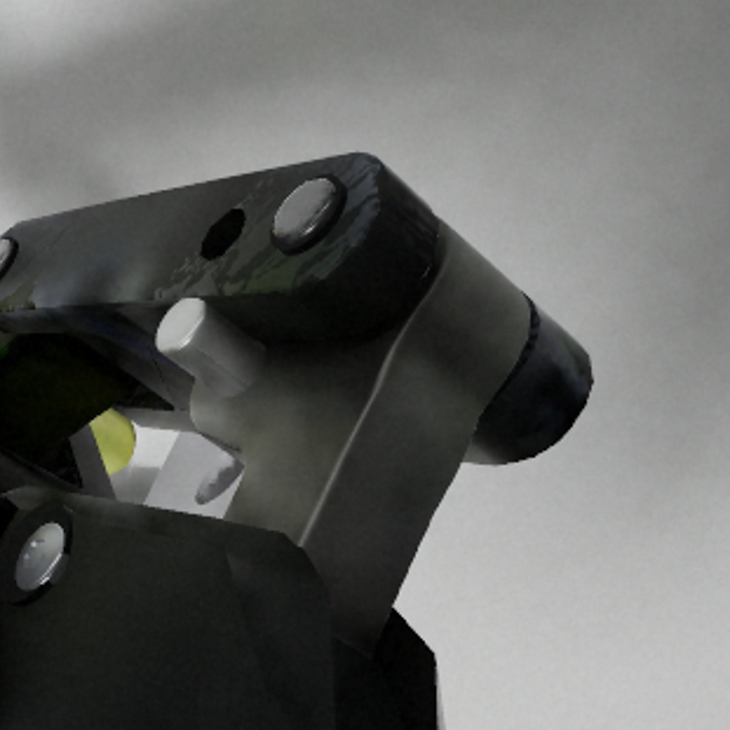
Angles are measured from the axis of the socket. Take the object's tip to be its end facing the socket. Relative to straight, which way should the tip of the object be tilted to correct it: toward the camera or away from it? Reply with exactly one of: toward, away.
toward

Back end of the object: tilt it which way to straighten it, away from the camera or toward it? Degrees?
Away from the camera, 4°

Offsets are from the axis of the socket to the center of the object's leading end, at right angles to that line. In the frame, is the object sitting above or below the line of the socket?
Below

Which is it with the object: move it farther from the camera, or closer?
Move it closer to the camera, 8.3 mm.

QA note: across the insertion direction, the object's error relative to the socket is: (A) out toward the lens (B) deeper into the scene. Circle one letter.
B

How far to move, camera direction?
8.3 mm toward the camera.
